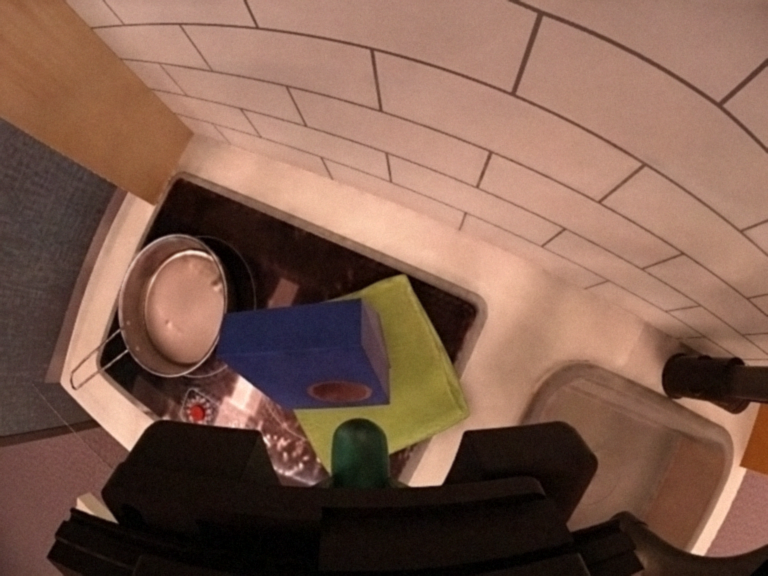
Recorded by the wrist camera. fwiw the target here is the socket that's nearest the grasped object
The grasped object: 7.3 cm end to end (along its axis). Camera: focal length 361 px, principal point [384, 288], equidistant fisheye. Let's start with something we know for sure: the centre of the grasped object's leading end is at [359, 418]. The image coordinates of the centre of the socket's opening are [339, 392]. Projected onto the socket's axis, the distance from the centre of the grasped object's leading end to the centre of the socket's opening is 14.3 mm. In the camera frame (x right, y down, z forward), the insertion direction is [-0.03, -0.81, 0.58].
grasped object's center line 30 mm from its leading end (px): [359, 481]
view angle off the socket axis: 71°
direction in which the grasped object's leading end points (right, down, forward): [-0.02, -0.81, 0.59]
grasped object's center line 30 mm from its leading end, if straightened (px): [359, 481]
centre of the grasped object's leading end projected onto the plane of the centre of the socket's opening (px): [359, 390]
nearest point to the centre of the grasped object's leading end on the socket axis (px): [339, 420]

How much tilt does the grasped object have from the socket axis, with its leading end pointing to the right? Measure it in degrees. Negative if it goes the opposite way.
+1

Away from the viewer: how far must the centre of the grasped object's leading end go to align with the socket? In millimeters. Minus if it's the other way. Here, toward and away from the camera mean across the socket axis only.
+2.9

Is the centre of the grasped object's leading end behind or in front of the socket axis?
in front
